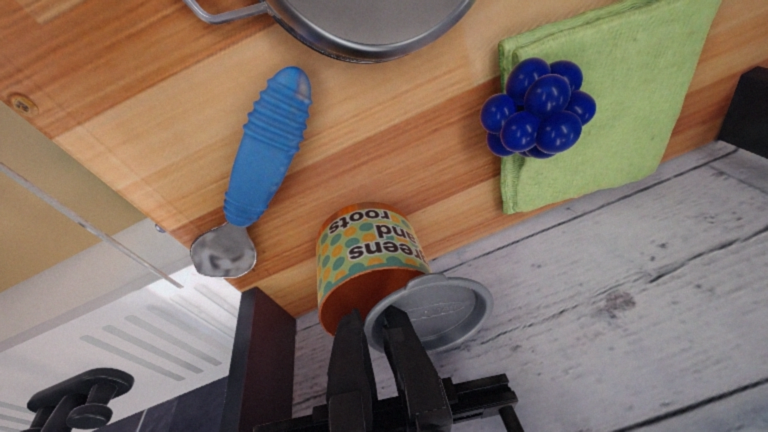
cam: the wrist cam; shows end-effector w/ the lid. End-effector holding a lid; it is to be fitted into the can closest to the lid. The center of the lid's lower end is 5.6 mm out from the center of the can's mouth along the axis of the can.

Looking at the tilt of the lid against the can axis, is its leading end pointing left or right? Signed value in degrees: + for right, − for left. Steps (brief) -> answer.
Leading end at (425, 311)
10 mm back along its center line: (431, 329)
If it were straight, that would be at (432, 329)
The difference has a component of 0.5 px left
At about 2.08 px/mm, that's 0.5 / 2.08 = 0.2 mm
Its rear end leans asin(0.2 / 10) = 1° that way, so its leading end points right
Answer: 1

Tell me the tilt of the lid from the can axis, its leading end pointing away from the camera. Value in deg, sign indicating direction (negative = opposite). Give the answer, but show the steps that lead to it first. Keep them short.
Leading end at (425, 311)
10 mm back along its center line: (431, 329)
If it were straight, that would be at (432, 329)
The difference has a component of 0.2 px farther from the camera
At about 1.08 px/mm, that's 0.2 / 1.08 = 0.2 mm
Its rear end leans asin(0.2 / 10) = 1° that way, so its leading end points closer to the camera
Answer: -1

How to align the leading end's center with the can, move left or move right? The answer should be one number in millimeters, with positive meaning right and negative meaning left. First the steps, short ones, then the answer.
Leading end at (425, 311), can at (381, 309)
Gap along the axis ≈ 5.6 mm
Pushed straight in, it lands at (422, 302)
Its miss has a component of 41.9 px right
Scale that way ≈ 1.94 px/mm
Offset = 41.9 / 1.94 = 21.6 mm
Answer: -21.6

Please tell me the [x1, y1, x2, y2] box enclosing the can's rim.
[321, 268, 437, 342]
